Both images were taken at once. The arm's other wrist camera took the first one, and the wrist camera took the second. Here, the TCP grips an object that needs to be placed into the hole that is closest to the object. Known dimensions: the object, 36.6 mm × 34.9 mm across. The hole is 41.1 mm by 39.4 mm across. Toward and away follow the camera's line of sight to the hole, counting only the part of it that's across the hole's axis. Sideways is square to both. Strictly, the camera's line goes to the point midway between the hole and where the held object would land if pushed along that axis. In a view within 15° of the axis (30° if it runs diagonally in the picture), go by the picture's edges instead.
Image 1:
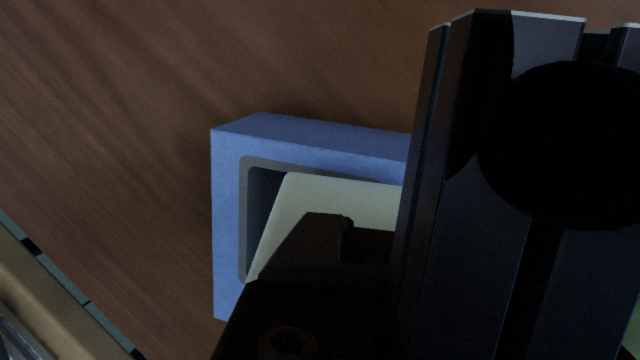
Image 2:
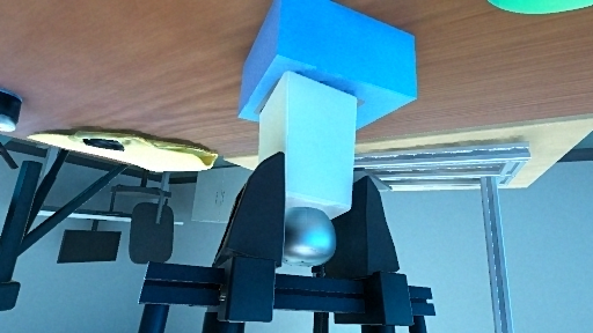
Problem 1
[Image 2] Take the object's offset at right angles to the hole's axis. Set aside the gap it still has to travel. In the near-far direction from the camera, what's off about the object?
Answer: It's too near the camera.
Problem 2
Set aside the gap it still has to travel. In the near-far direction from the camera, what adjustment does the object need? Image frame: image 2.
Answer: Move it farther from the camera.
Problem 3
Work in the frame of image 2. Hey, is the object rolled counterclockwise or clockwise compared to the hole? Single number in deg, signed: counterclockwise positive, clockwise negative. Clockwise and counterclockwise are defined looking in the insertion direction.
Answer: -1
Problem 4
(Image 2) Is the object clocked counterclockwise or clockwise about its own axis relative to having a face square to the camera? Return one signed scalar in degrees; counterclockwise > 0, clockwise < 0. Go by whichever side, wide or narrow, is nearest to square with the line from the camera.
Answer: -26
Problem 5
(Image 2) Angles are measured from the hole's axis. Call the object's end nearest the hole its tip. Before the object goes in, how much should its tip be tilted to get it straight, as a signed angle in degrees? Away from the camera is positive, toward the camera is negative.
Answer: -15°
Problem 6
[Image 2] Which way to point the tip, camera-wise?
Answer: Toward the camera.
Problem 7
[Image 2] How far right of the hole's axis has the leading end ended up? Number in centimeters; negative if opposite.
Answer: 0.02
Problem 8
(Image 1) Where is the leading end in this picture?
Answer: (339, 239)
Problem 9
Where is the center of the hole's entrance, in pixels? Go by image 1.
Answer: (302, 237)
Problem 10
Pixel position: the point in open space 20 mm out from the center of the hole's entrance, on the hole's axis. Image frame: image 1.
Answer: (275, 270)
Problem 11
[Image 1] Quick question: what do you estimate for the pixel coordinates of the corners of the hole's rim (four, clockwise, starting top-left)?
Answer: (247, 164), (372, 189), (356, 308), (245, 277)
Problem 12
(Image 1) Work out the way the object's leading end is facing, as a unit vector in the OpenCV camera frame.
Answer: [0.08, -0.25, 0.96]
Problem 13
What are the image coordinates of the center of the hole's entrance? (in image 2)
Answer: (305, 107)
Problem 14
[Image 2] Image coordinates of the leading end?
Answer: (306, 105)
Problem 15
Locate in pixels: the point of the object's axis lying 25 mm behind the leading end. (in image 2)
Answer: (304, 149)
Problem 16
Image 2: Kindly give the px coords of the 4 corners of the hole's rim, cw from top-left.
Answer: (283, 81), (359, 102), (321, 127), (258, 112)
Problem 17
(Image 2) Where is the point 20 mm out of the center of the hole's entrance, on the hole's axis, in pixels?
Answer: (303, 143)
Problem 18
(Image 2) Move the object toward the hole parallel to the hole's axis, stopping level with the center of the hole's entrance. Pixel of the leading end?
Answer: (306, 95)
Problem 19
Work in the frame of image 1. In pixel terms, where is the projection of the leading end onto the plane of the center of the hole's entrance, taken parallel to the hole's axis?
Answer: (345, 230)
